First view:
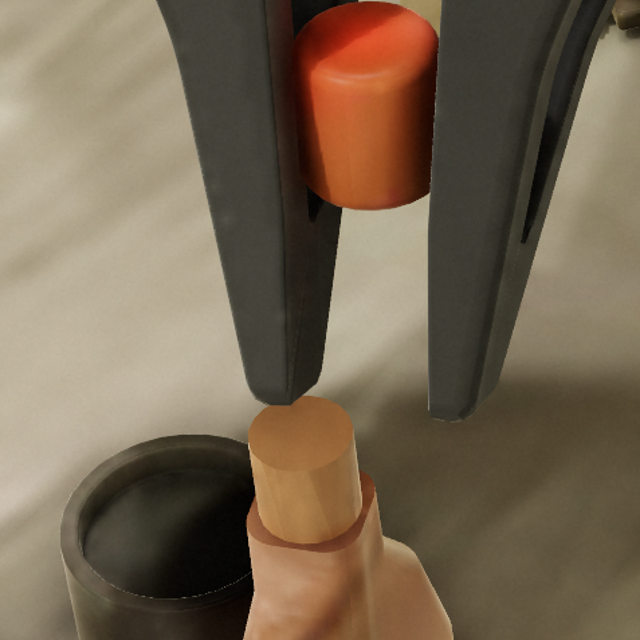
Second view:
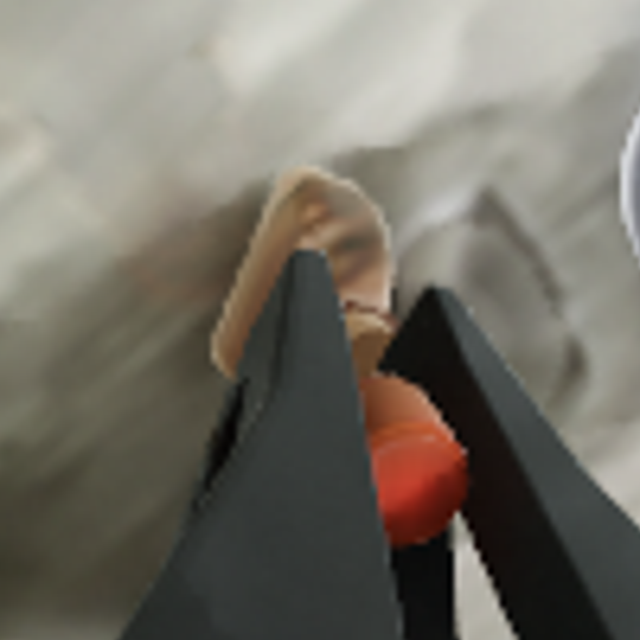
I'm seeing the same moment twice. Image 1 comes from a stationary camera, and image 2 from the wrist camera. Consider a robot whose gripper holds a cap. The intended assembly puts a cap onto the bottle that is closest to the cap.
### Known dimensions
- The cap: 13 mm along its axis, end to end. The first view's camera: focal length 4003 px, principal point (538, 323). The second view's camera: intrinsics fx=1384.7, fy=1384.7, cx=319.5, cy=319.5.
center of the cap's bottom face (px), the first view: (376, 169)
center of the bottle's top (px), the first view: (300, 433)
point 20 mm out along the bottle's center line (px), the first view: (277, 269)
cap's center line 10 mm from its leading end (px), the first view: (367, 72)
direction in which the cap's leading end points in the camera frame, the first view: [0.04, 0.76, 0.65]
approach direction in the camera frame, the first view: [0.06, 0.71, 0.70]
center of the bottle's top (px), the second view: (375, 366)
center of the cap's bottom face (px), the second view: (371, 432)
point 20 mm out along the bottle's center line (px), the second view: (424, 415)
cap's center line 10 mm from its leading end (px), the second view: (397, 474)
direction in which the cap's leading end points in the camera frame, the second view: [-0.20, -0.30, 0.93]
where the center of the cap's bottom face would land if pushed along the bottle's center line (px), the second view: (301, 349)
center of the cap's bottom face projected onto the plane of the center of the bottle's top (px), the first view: (406, 439)
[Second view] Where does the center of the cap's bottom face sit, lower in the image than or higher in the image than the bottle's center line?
higher
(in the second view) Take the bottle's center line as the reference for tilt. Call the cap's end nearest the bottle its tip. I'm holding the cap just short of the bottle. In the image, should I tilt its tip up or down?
Down
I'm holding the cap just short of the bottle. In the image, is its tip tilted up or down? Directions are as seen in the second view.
Up
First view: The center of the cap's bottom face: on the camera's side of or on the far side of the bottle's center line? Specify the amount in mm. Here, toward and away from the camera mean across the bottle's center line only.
camera's side, 2.3 mm
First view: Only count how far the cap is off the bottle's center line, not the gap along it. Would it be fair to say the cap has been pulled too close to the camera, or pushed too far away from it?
pulled
